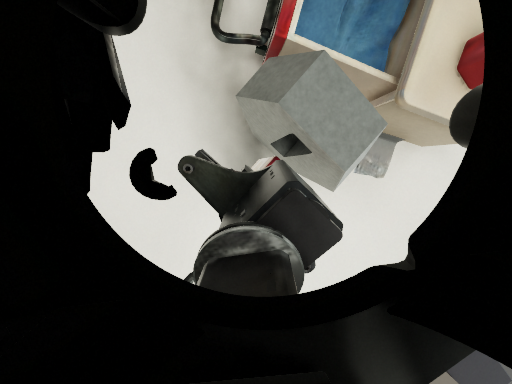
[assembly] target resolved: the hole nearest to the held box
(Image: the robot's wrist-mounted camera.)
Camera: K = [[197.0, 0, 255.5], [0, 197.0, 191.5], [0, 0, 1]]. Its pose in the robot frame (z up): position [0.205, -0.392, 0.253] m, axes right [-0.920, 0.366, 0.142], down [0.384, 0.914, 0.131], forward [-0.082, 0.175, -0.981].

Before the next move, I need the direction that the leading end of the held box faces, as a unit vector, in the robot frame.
[-0.90, -0.44, -0.01]
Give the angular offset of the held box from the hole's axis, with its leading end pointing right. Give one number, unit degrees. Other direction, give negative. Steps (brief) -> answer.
Leading end at [272, 163]
10 mm back along its center line: [265, 170]
If it were straight, that would be at [265, 170]
The difference has a component of 0.1 px left
At about 1.03 px/mm, that's 0.1 / 1.03 = 0.1 mm
Its back end leans asin(0.1 / 10) = 1° that way, so its leading end points right
Final answer: 1
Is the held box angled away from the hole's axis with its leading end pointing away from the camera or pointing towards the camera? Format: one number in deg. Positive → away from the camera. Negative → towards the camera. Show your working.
If it were straight, the held box would be seen about 81° from end-on
It's seen about 80° from end-on
Its back end leans 81 - 80 = 1° towards the camera, so its leading end points away from the camera
Final answer: 1
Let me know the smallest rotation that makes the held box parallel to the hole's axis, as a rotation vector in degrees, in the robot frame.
[0, 1, 1]
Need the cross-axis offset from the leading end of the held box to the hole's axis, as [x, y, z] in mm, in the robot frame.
[0.0, 0.1, 4.6]
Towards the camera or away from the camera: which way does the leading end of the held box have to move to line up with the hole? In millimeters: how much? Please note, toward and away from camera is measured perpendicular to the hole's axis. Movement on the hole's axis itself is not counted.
Unclear from this view: probably between 17.0 mm towards and 2.0 mm towards. A closer look or another angle would help.
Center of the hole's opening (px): [287, 147]
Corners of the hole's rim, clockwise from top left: [269, 143], [292, 132], [313, 153], [284, 157]
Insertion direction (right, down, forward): [0.66, -0.75, 0.00]
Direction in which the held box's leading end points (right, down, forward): [0.67, -0.75, 0.01]
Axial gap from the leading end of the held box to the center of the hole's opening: 19.3 mm
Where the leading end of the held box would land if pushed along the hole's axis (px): [285, 148]
